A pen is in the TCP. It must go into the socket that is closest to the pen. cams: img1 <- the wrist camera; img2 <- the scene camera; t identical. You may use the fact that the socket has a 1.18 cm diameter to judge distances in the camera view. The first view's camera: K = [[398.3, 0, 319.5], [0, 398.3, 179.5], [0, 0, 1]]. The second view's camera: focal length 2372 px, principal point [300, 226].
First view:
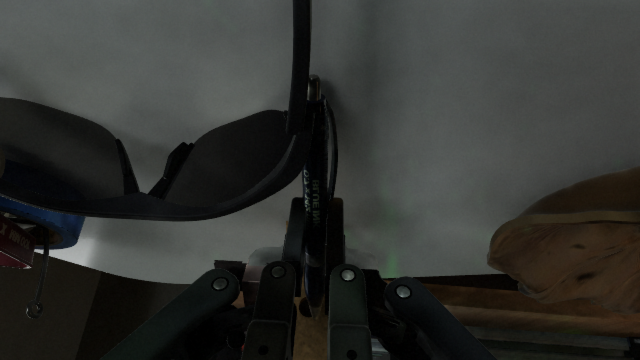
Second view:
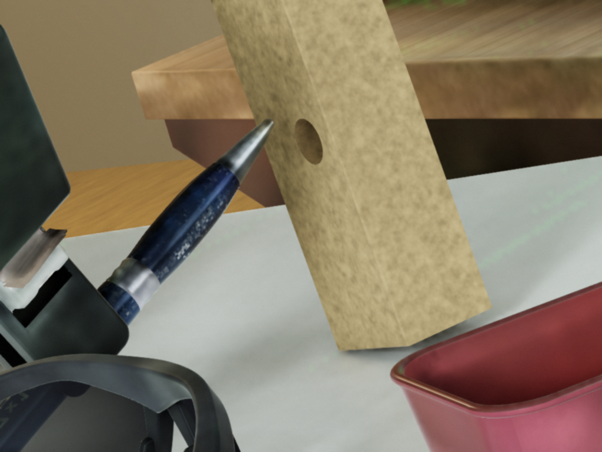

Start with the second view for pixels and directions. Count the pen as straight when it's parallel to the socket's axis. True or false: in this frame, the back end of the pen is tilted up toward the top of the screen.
False
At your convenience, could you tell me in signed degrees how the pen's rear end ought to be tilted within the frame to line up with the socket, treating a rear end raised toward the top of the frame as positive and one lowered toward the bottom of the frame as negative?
+25°
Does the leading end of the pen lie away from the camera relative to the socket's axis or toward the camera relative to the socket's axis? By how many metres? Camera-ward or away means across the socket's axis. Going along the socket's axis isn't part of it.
Away, 0.003 m
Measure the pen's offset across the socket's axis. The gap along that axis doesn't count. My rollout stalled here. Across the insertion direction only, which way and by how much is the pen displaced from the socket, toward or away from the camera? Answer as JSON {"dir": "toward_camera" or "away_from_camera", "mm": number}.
{"dir": "away_from_camera", "mm": 3}
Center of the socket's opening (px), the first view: [308, 306]
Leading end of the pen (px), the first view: [315, 318]
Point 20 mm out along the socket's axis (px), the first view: [310, 300]
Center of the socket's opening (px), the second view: [308, 141]
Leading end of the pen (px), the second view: [271, 121]
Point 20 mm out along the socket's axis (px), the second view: [240, 169]
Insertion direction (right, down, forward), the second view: [0.82, -0.34, 0.46]
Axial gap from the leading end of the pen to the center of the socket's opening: 0.006 m
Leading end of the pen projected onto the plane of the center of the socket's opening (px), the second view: [292, 113]
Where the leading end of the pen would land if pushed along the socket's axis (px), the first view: [314, 320]
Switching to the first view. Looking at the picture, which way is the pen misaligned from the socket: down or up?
Down
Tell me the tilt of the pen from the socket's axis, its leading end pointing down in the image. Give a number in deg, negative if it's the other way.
+25
